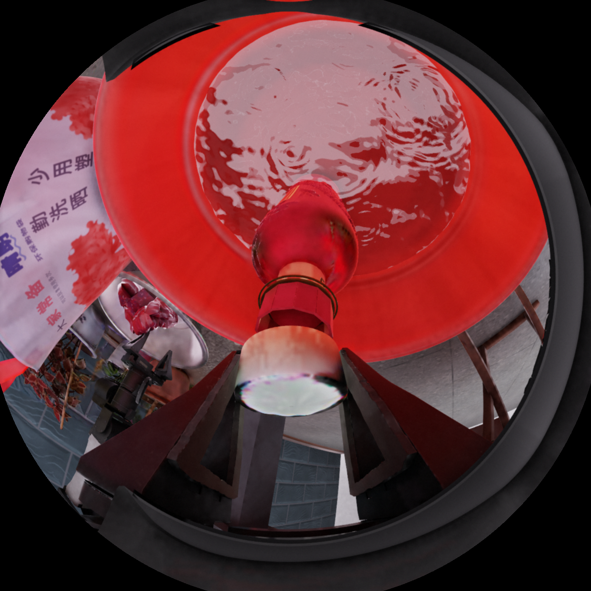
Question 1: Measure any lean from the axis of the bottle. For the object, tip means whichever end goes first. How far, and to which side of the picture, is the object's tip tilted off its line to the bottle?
8° to the left
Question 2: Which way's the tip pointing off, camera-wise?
Away from the camera.
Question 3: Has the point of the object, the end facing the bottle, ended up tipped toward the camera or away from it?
Away from it
